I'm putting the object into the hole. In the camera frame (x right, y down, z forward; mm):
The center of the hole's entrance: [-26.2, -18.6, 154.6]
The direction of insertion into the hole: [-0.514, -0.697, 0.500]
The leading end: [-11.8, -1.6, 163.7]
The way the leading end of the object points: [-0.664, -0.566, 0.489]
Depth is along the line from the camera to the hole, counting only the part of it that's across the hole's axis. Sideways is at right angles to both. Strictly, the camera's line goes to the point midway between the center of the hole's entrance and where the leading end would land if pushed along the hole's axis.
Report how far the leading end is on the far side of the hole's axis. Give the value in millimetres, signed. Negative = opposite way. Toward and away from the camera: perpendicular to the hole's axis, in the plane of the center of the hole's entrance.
19

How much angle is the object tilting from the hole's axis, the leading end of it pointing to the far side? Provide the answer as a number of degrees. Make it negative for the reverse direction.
1

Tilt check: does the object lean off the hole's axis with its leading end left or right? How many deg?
Left, 11°

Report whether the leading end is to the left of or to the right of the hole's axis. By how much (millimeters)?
Right, 3 mm
